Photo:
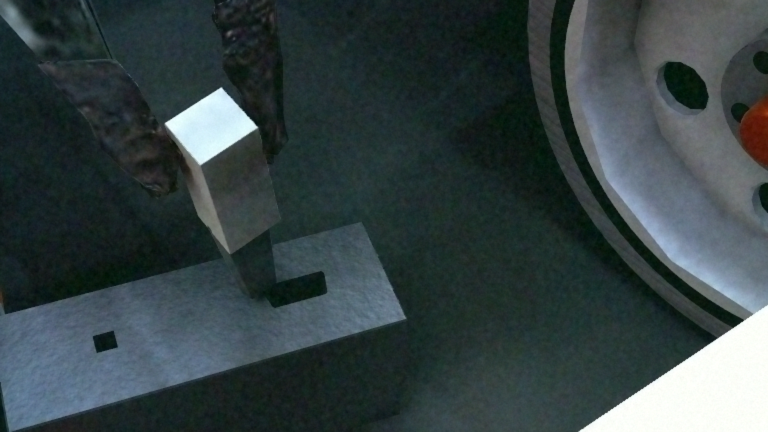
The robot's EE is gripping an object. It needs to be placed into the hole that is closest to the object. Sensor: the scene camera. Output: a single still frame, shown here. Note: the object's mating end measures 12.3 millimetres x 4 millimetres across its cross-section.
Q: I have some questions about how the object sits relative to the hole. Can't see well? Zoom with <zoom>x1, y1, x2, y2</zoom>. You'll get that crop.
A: <zoom>130, 120, 390, 380</zoom>
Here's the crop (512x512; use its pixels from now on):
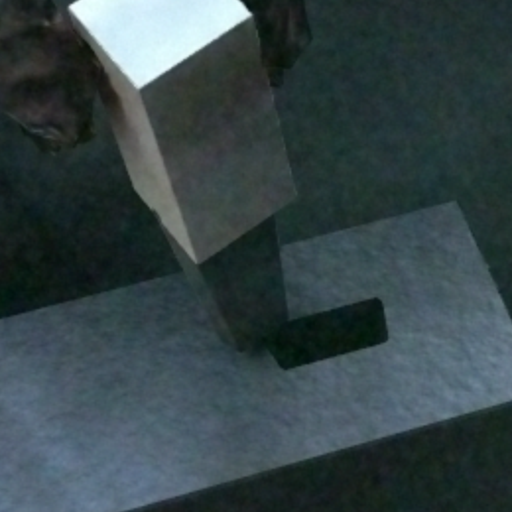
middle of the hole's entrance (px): (327, 334)
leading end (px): (257, 328)
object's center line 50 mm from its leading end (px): (187, 102)
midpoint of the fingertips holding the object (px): (194, 111)
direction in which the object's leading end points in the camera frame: [0.04, 0.50, 0.87]
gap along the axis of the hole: 2.1 mm
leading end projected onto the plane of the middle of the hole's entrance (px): (258, 339)

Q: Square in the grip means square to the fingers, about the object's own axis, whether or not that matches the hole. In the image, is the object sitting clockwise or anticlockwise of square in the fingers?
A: anticlockwise

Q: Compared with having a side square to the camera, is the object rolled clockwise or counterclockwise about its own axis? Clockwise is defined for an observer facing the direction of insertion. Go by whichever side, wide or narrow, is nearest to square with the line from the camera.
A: counterclockwise

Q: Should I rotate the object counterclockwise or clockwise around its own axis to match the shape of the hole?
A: clockwise

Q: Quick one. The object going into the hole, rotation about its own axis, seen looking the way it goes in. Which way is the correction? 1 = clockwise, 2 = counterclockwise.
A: 1

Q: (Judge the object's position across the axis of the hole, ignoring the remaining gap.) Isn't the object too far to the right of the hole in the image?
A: No

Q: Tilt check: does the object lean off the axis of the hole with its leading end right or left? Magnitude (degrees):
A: right, 5 deg

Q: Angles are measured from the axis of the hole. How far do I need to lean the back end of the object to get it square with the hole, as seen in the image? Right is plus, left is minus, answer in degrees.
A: 5°

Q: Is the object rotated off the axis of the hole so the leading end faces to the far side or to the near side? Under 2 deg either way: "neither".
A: far side
